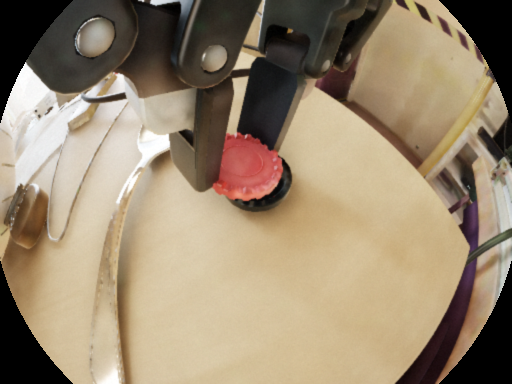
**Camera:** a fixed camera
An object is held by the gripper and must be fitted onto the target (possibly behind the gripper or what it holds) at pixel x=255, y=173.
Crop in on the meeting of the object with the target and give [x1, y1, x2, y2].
[150, 80, 310, 240]
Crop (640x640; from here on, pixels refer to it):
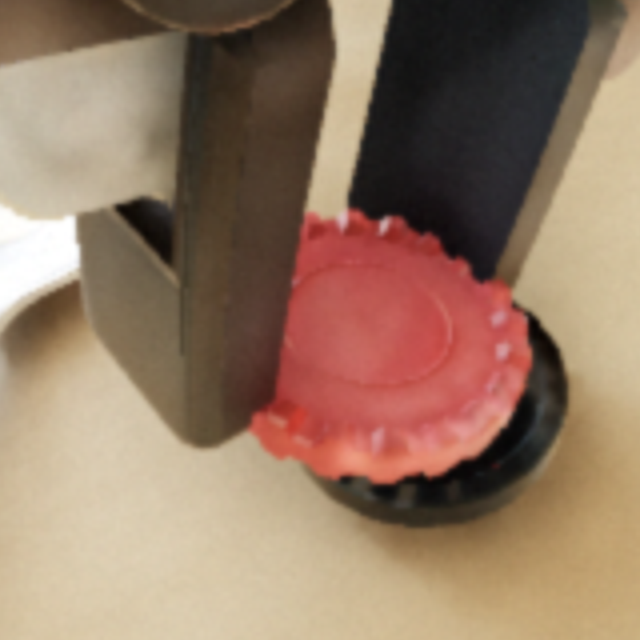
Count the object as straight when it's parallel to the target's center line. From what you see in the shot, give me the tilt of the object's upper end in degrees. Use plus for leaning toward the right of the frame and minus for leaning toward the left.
13°
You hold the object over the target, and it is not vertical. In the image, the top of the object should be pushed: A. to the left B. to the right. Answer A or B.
A
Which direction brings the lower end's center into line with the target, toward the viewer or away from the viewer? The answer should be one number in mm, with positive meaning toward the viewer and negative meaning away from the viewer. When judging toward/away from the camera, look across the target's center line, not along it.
-2.2
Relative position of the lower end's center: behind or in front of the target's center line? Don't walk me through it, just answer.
In front
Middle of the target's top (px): (423, 374)
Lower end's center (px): (361, 348)
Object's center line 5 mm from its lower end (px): (369, 312)
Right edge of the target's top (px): (568, 368)
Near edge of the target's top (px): (434, 506)
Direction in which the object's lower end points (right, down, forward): [-0.22, 0.58, 0.79]
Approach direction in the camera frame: [0.00, 0.52, 0.85]
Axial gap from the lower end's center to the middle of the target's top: 7.5 mm
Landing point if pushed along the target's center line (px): (366, 393)
